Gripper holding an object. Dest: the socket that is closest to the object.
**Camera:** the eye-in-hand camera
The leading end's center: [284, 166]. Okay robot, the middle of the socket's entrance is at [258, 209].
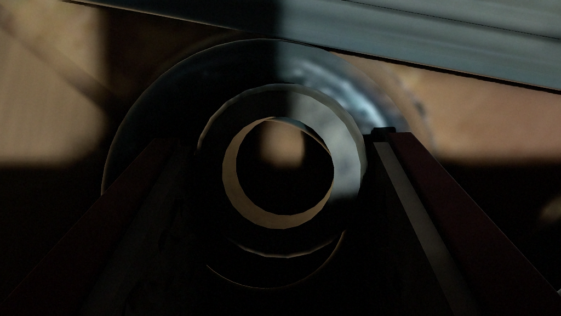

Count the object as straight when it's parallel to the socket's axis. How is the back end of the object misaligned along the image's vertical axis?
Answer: Tilted down
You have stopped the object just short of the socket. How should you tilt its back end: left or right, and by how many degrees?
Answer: Right, 2°
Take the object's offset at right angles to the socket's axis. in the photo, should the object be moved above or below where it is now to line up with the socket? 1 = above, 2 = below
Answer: 2
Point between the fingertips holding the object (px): [284, 216]
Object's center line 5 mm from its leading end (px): [280, 170]
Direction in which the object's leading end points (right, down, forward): [0.12, -0.09, 0.99]
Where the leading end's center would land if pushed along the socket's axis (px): [286, 164]
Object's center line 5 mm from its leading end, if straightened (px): [282, 168]
